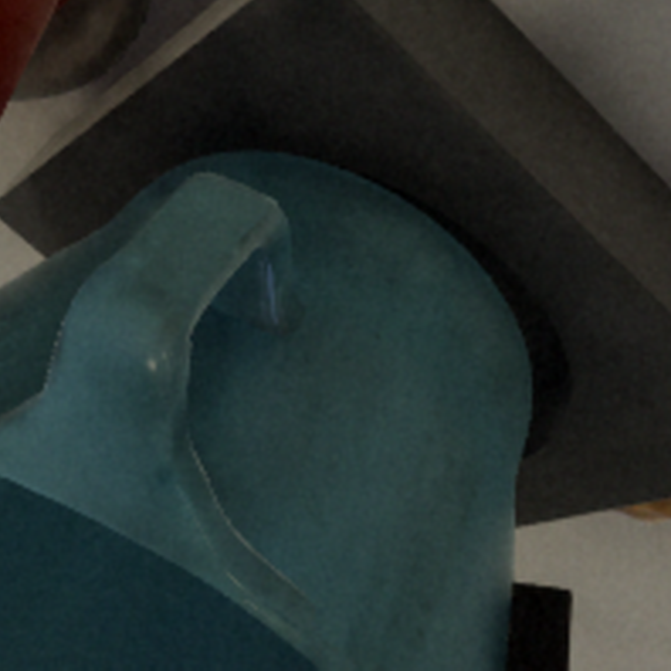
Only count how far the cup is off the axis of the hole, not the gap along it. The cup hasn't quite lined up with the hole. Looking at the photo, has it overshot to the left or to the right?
It has overshot to the left.
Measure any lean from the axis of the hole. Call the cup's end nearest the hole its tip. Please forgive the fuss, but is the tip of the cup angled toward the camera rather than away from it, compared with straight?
No
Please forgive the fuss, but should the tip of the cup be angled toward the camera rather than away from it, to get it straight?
Yes
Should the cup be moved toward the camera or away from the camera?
away from the camera
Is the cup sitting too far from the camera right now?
No
